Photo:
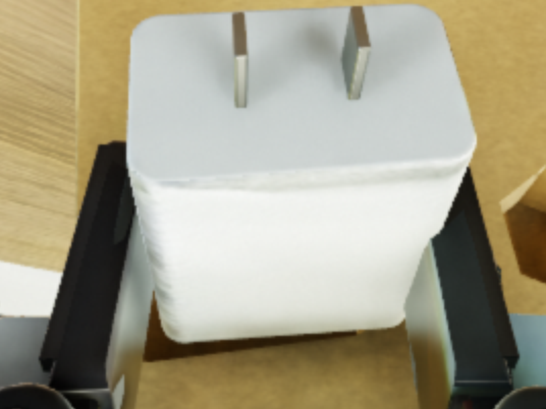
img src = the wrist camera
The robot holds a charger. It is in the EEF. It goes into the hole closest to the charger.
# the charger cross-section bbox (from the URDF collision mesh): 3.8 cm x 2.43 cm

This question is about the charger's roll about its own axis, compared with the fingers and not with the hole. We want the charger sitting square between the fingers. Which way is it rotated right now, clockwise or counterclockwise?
Right now it's rotated counterclockwise, by 5°.
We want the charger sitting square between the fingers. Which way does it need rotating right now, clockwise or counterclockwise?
It needs rotating clockwise, by 5°.
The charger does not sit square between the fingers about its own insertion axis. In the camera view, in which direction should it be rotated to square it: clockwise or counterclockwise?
Clockwise
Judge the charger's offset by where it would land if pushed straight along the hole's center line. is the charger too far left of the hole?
no
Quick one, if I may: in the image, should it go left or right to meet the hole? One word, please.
left
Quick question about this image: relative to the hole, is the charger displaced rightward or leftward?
It's displaced rightward.
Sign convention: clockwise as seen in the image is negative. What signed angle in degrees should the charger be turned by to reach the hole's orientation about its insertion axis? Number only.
3
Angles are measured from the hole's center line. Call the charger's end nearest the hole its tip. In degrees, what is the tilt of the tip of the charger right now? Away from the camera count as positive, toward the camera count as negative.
-7°
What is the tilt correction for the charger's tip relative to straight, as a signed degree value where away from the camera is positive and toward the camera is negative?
+7°
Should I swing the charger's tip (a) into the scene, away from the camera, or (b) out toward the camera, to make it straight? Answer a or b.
a
